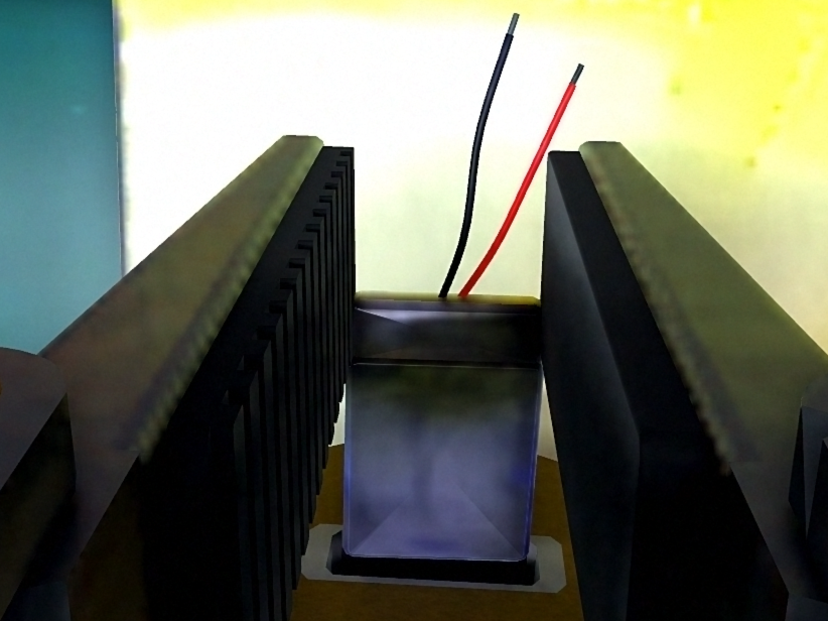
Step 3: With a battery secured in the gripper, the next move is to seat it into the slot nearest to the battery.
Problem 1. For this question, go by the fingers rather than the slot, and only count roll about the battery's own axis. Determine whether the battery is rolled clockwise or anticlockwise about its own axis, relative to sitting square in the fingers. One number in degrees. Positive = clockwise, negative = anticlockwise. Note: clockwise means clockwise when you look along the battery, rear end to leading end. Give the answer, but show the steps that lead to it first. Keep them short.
Across its leading end, its midline runs from [343, 546] to [526, 552]
Square in the fingers, that would run from [343, 544] to [526, 553]
So it's rolled about 2° anticlockwise
Answer: -2

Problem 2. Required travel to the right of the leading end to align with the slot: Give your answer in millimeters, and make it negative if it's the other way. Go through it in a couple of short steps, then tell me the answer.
Leading end at [435, 549], slot at [433, 556]
Gap along the axis ≈ 2.0 mm
Pushed straight in, it lands at [434, 564]
Its miss has a component of 1.1 px to the right
Scale that way ≈ 9.08 px/mm
Offset = 1.1 / 9.08 = 0.1 mm
Answer: -0.1

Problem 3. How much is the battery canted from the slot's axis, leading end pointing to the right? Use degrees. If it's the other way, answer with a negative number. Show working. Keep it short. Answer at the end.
Leading end at [435, 549]
50 mm back along its center line: [459, 85]
If it were straight, that would be at [461, 88]
The difference has a component of 2.1 px to the left
At about 10.79 px/mm, that's 2.1 / 10.79 = 0.2 mm
Its rear end leans asin(0.2 / 50) = 0° that way
Answer: 0

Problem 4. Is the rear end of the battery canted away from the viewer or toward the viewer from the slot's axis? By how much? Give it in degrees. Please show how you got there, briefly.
Leading end at [435, 549]
50 mm back along its center line: [459, 85]
If it were straight, that would be at [461, 88]
The difference has a component of 2.6 px away from the viewer
At about 2.01 px/mm, that's 2.6 / 2.01 = 1.3 mm
Its rear end leans asin(1.3 / 50) = 1° that way, so its leading end points toward the viewer
Answer: 1 degree away

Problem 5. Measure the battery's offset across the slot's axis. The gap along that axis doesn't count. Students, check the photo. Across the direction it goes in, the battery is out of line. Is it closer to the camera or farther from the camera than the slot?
Closer

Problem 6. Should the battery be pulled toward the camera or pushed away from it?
pushed

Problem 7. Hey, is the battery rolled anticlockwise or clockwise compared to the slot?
anticlockwise

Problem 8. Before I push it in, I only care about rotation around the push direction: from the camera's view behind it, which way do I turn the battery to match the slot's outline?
Clockwise

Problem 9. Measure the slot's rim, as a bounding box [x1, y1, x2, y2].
[324, 529, 540, 586]

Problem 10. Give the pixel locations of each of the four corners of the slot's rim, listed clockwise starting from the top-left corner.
[333, 529], [536, 540], [540, 586], [324, 574]

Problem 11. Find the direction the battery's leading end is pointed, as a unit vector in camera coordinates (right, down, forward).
[-0.05, 0.93, 0.35]

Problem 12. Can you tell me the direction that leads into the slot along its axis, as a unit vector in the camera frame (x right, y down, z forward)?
[-0.05, 0.92, 0.38]

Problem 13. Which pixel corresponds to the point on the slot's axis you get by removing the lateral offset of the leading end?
[434, 541]
